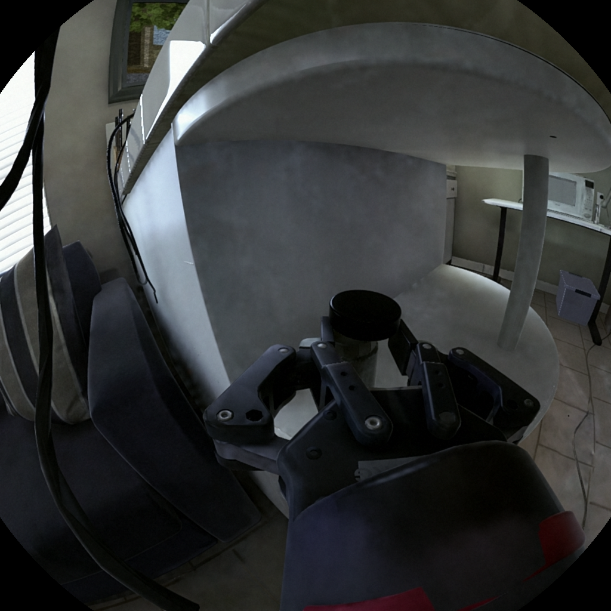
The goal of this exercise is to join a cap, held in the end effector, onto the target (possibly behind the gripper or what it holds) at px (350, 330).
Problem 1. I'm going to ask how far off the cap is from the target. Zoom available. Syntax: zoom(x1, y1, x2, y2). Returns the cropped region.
zoom(270, 280, 420, 430)
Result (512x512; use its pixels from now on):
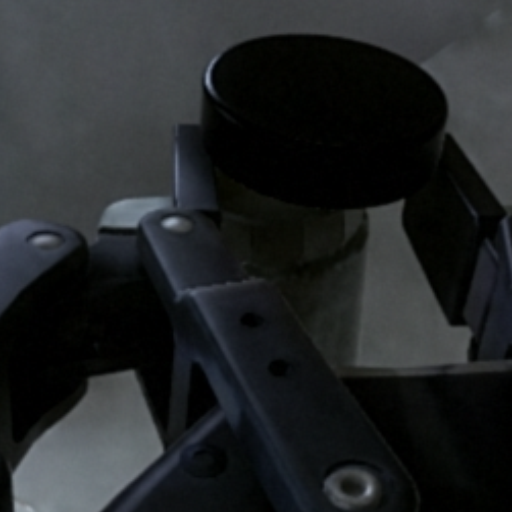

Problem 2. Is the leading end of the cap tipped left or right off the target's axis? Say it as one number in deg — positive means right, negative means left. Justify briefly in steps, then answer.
Leading end at (319, 139)
10 mm back along its center line: (326, 92)
If it were straight, that would be at (320, 92)
The difference has a component of 6.1 px right
At about 5.49 px/mm, that's 6.1 / 5.49 = 1.1 mm
Its top leans asin(1.1 / 10) = 6° that way, so its leading end points left
Answer: -6

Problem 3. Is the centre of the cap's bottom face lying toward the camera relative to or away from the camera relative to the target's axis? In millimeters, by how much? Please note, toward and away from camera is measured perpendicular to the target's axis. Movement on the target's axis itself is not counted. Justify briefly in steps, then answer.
Leading end at (319, 139), target at (275, 173)
Gap along the axis ≈ 19.8 mm
Pushed straight on, it lands at (317, 225)
Its miss has a component of 51.9 px toward the camera
Scale that way ≈ 2.73 px/mm
Offset = 51.9 / 2.73 = 19.0 mm
Answer: toward, 19.0 mm

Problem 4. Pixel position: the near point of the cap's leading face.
(322, 210)
